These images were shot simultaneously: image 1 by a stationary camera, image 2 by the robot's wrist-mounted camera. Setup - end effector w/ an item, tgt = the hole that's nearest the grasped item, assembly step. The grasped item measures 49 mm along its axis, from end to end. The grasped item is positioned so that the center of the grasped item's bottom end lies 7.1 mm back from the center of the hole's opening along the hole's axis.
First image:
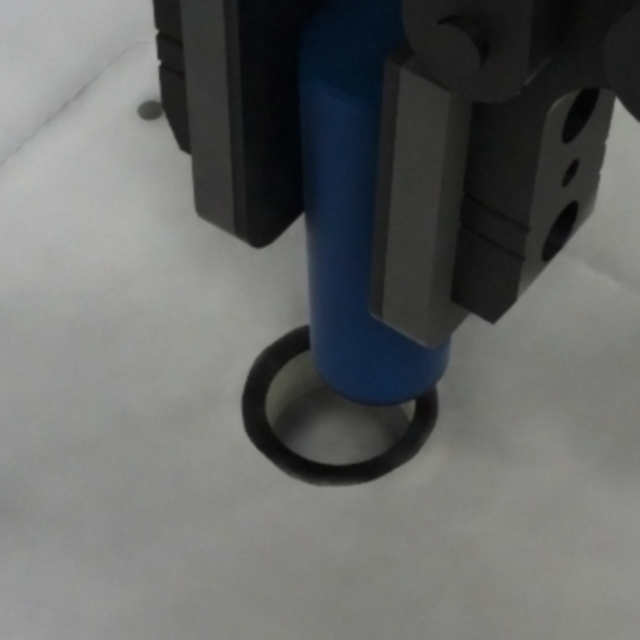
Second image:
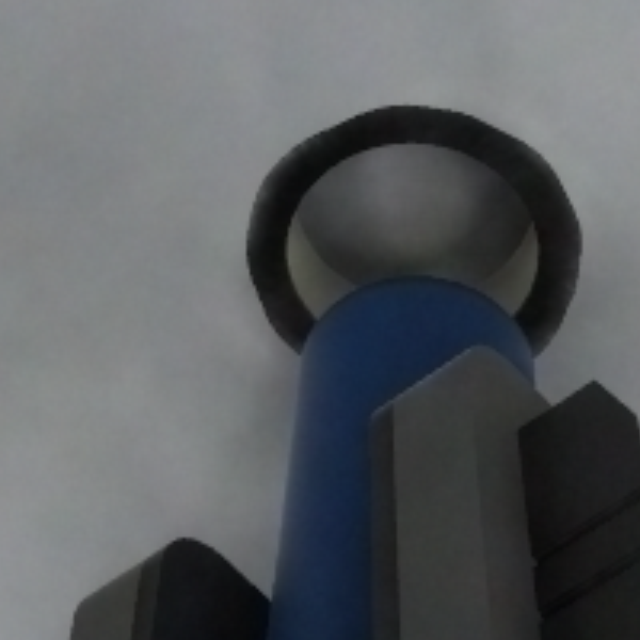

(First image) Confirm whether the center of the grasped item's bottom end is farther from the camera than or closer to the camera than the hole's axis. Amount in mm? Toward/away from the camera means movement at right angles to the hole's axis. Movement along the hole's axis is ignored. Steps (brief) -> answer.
The first image: leading end at (380, 351), hole at (340, 400)
The second image: leading end at (416, 374), hole at (412, 256)
Let g be the gap along the axis, d the offset away from the first image's camera, and s the offset to the right in the first image
s ≈ 4.7 mm
In the first image it looks 5.3 mm out along the axis: 0.56 g + 0.83 d - 0.02 s = 5.3
In the second image it looks 0.6 mm across the axis (right is positive): 0.97 d - 0.22 s = 0.6
Solving: g = 7.1 mm, d = 1.7 mm
Answer: 1.7 mm farther
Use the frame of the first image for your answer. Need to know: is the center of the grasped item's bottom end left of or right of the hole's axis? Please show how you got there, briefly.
Leading end at (380, 351), hole at (340, 400)
Gap along the axis ≈ 7.1 mm
Pushed straight in, it lands at (381, 386)
Its miss has a component of 40.9 px right
Scale that way ≈ 8.75 px/mm
Offset = 40.9 / 8.75 = 4.7 mm
Answer: Right
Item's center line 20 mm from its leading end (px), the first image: (380, 239)
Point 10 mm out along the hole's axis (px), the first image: (338, 349)
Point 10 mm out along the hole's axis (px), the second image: (409, 332)
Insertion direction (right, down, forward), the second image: [0.05, -0.48, 0.88]
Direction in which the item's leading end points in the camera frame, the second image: [0.05, -0.48, 0.87]
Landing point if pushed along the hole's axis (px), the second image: (418, 319)
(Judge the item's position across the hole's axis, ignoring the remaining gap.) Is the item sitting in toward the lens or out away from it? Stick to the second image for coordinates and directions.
out
